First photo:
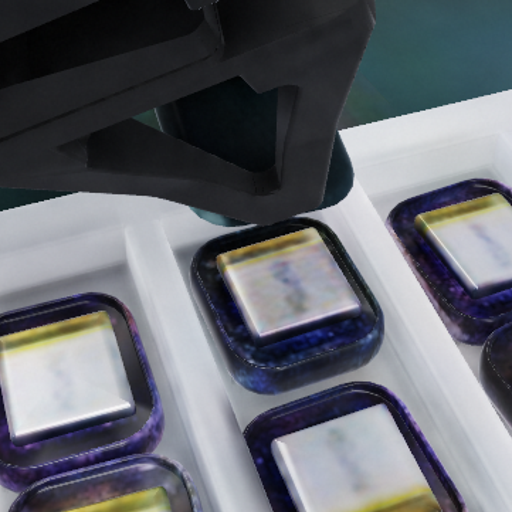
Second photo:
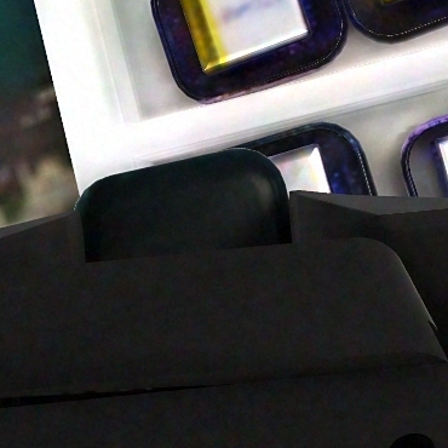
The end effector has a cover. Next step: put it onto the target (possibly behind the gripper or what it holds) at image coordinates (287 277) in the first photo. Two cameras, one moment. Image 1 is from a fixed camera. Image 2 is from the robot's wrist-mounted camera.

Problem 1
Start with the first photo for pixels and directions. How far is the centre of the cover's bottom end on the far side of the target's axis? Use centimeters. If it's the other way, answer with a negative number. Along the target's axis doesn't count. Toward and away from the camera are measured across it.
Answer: 1.35

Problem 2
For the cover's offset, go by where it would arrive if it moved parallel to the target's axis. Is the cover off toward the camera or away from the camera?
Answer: away from the camera

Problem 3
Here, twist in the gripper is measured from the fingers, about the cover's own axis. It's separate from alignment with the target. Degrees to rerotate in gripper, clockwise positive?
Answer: +7°

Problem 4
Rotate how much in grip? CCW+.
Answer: -7°

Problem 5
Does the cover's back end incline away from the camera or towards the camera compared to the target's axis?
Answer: towards

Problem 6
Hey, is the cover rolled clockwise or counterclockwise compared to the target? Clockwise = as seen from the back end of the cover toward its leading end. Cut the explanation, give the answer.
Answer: clockwise

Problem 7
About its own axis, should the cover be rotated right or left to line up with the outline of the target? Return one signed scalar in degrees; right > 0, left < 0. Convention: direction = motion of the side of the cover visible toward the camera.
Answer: 3
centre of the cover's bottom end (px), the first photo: x=252, y=135
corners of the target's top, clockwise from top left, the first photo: x=214, y=252, x=315, y=223, x=363, y=303, x=256, y=336
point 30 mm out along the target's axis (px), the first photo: x=284, y=182
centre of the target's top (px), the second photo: x=276, y=211
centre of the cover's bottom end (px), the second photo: x=189, y=251
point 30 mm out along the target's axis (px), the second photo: x=255, y=222
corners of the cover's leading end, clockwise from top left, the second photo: x=63, y=185, x=274, y=138, x=316, y=317, x=99, y=368
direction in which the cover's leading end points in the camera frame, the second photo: [-0.02, 0.15, 0.99]
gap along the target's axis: 3.22 cm
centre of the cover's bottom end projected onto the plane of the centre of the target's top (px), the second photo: x=221, y=234
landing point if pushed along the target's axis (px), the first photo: x=257, y=239
